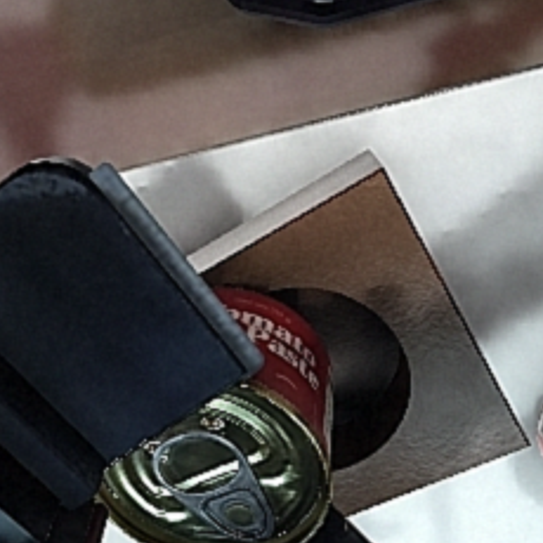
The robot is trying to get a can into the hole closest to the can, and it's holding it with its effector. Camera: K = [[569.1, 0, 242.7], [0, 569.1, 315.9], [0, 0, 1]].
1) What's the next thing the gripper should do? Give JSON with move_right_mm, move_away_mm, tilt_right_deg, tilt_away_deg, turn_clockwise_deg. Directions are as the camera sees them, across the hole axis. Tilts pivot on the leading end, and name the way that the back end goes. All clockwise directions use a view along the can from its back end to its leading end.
{"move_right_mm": 18.8, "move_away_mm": 2.0, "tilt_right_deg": 1, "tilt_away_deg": -8, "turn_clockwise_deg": 0}
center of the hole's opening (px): (302, 387)
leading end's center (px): (233, 373)
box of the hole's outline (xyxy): [199, 287, 410, 474]
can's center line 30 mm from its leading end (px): (208, 451)
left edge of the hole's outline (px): (199, 367)
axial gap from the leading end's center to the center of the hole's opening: 3.9 mm
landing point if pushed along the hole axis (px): (235, 367)
